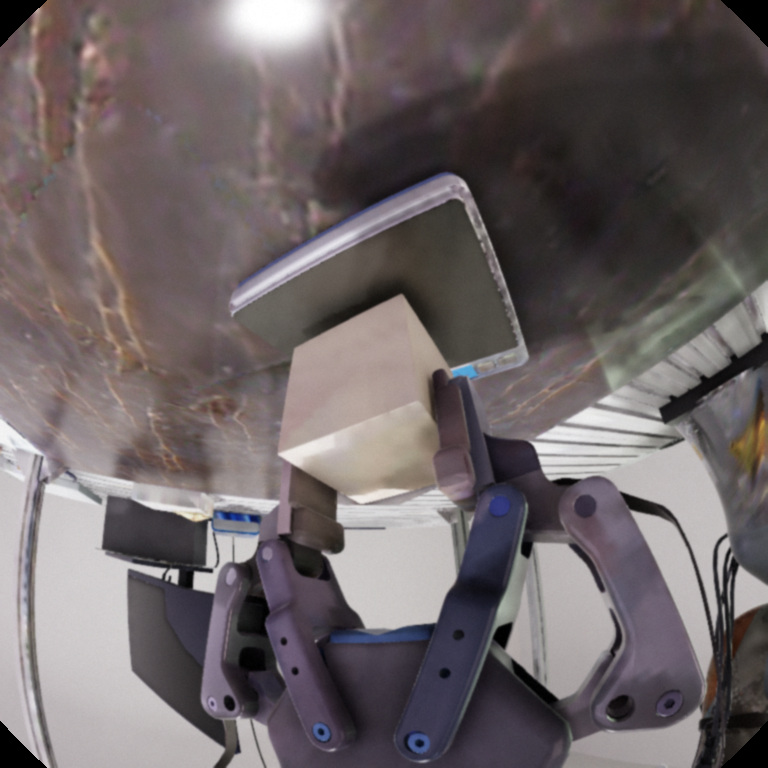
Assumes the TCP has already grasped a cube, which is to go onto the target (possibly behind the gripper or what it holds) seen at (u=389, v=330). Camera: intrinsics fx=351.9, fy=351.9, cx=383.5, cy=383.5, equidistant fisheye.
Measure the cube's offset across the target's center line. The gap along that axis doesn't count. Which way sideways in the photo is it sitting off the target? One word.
left
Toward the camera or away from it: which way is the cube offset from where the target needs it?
Away
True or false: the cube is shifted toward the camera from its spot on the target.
False
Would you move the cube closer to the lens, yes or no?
Yes
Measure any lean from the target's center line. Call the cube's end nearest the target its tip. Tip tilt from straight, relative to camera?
12° away from the camera.
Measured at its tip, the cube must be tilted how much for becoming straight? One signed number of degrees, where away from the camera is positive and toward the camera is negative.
-12°
